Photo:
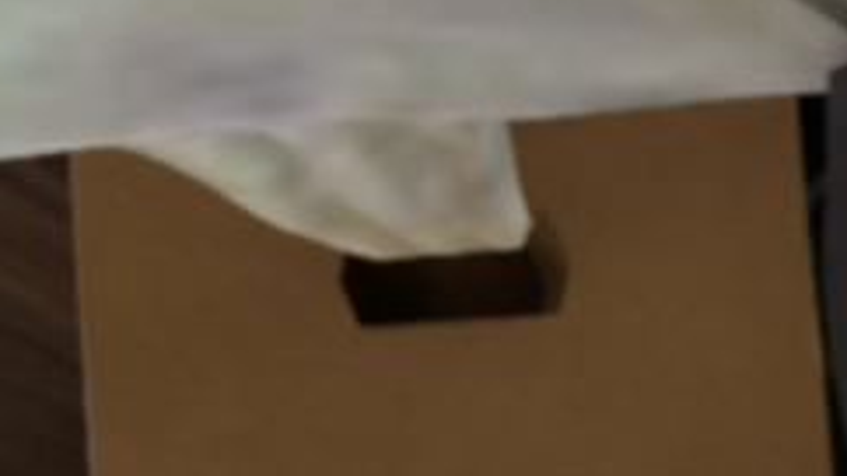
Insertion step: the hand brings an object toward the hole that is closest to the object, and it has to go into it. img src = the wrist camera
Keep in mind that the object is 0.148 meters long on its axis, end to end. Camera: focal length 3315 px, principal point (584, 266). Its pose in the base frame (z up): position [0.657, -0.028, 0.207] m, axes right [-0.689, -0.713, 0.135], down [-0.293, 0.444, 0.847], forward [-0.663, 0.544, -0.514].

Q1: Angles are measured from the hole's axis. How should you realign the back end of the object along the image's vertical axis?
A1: Tilt it up
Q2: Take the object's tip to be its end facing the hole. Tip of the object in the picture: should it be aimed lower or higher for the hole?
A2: lower
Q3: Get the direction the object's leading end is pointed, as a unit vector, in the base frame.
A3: [-0.69, 0.54, -0.48]
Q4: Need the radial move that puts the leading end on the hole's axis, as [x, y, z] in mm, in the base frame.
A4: [-1.2, -1.2, -0.3]
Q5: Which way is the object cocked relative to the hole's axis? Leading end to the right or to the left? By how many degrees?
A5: Right, 10°
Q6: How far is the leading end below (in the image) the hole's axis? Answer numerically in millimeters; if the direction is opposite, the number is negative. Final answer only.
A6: 0
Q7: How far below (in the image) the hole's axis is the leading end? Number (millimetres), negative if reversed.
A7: 0
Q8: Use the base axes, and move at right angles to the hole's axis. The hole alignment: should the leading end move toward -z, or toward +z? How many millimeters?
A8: 0 mm
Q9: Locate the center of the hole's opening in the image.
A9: (454, 252)
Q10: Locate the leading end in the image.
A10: (450, 227)
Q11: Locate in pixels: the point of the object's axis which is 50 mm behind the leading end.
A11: (377, 176)
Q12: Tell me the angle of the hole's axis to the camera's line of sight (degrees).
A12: 11°
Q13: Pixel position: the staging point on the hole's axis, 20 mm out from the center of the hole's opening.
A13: (491, 198)
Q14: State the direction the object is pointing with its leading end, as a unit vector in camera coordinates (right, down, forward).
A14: [0.03, 0.04, 1.00]
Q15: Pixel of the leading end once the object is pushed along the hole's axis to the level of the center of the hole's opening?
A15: (429, 259)
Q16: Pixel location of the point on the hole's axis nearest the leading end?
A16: (476, 220)
